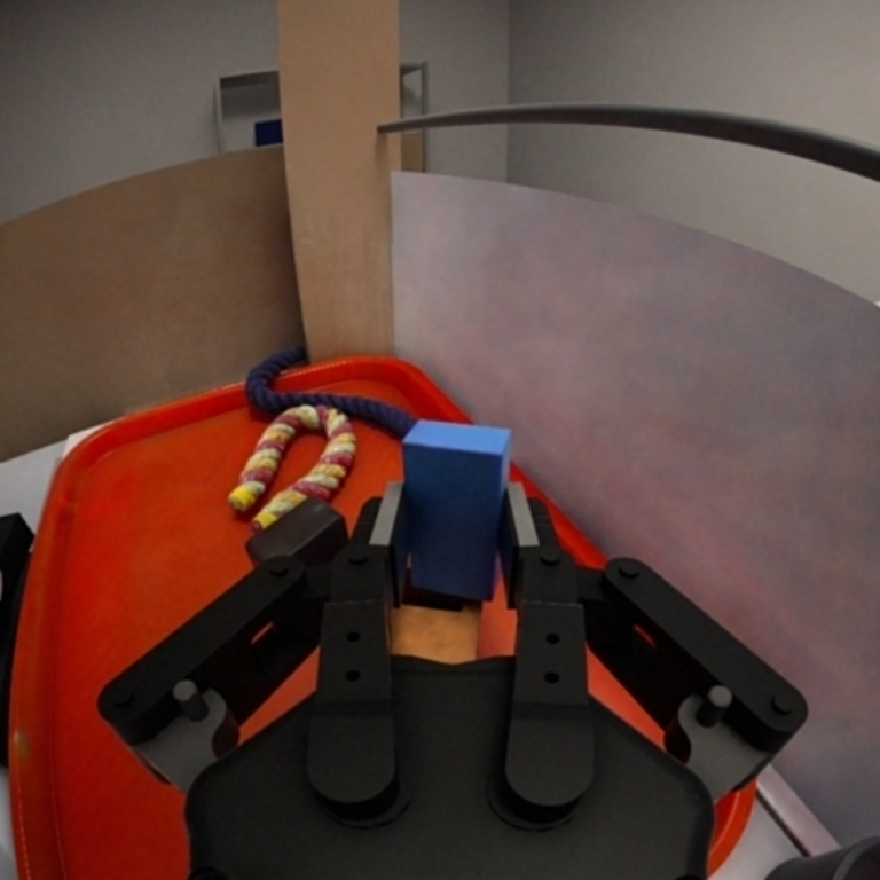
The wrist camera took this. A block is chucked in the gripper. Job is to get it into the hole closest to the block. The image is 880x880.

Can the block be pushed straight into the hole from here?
No. Swing the block's top 8° towards the camera, pivoting on its bottom. Roll it 8° counterclockwise, as seen from its top. Move the block 12.6 mm left and 0.6 mm away from the camera. Then guide it straight in.
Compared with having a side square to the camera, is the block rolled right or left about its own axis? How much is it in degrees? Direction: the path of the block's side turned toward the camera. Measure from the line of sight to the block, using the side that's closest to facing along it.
16° left
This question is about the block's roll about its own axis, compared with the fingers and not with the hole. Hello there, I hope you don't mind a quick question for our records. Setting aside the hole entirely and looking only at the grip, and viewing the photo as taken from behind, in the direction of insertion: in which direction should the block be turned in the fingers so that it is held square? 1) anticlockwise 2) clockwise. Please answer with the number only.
1
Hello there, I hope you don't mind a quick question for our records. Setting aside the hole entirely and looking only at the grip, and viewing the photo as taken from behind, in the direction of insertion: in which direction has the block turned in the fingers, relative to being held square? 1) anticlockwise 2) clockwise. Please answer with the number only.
2
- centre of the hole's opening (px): (423, 588)
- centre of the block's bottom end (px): (457, 581)
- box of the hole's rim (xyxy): [376, 564, 467, 612]
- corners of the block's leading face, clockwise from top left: (425, 560), (501, 574), (492, 603), (411, 587)
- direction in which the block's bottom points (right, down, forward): [0.03, 0.88, 0.47]
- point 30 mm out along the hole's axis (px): (420, 535)
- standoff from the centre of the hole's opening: 4.9 mm
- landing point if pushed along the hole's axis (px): (456, 589)
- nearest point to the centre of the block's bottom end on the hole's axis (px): (422, 580)
